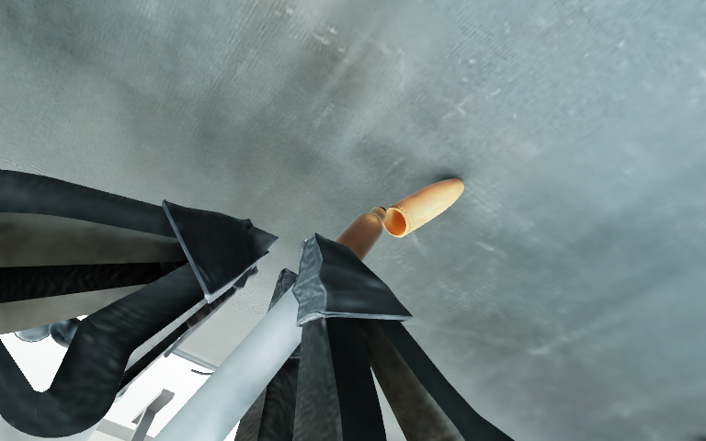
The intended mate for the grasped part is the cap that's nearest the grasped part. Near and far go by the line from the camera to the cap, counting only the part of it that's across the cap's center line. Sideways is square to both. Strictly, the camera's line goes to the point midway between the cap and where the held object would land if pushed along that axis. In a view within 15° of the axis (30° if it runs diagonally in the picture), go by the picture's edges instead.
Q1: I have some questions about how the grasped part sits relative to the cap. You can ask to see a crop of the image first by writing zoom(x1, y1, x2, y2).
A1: zoom(320, 150, 430, 260)
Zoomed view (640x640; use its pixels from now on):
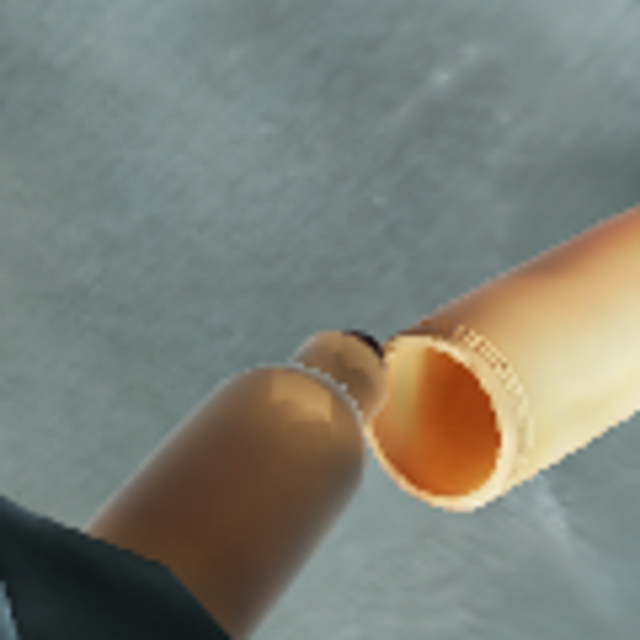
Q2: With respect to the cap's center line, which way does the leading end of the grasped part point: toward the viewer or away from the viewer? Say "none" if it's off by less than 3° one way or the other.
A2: away
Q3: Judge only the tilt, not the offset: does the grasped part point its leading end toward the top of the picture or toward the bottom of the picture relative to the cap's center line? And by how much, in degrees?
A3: 13° up
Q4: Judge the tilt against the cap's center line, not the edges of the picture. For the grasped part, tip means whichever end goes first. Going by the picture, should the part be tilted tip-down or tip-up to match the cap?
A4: tip-down
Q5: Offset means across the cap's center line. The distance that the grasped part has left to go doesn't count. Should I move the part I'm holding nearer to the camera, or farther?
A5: I should move it farther.
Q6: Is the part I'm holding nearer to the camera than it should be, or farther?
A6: It's nearer than it should be.
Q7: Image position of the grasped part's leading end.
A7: (370, 342)
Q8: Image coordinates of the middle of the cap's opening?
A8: (432, 422)
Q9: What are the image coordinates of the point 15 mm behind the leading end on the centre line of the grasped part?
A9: (276, 454)
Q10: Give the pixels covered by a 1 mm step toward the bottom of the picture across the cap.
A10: 14.6
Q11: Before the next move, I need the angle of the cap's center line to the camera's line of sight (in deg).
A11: 42
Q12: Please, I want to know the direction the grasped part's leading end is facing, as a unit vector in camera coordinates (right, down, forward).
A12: [0.43, -0.47, 0.77]
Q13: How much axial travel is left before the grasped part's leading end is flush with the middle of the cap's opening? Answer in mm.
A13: 7.9 mm
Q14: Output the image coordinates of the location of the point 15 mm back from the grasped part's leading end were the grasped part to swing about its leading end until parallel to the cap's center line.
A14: (223, 420)
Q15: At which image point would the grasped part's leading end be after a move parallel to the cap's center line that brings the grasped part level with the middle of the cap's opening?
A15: (441, 305)
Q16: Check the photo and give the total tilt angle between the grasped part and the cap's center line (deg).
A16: 15
